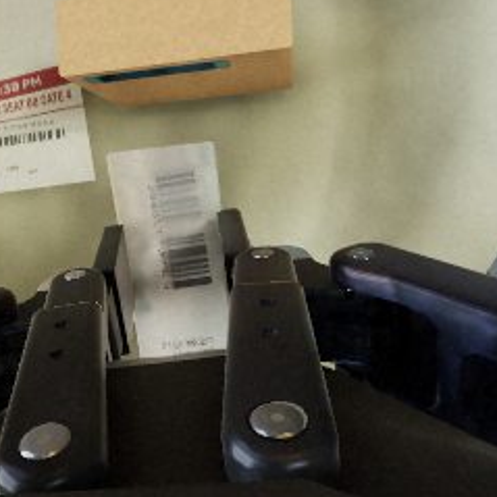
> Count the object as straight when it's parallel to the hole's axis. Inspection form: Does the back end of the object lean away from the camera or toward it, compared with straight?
The back end leans 5.9° away from the camera.
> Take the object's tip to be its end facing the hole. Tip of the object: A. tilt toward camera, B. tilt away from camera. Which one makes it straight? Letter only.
B
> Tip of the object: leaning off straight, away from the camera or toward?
Toward
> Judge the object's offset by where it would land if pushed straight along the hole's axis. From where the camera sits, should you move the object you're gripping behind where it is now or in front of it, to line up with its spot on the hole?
Behind
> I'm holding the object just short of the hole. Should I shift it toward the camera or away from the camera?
I should shift it away from the camera.
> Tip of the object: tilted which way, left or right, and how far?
3.8° to the left
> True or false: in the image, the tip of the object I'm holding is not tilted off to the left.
False
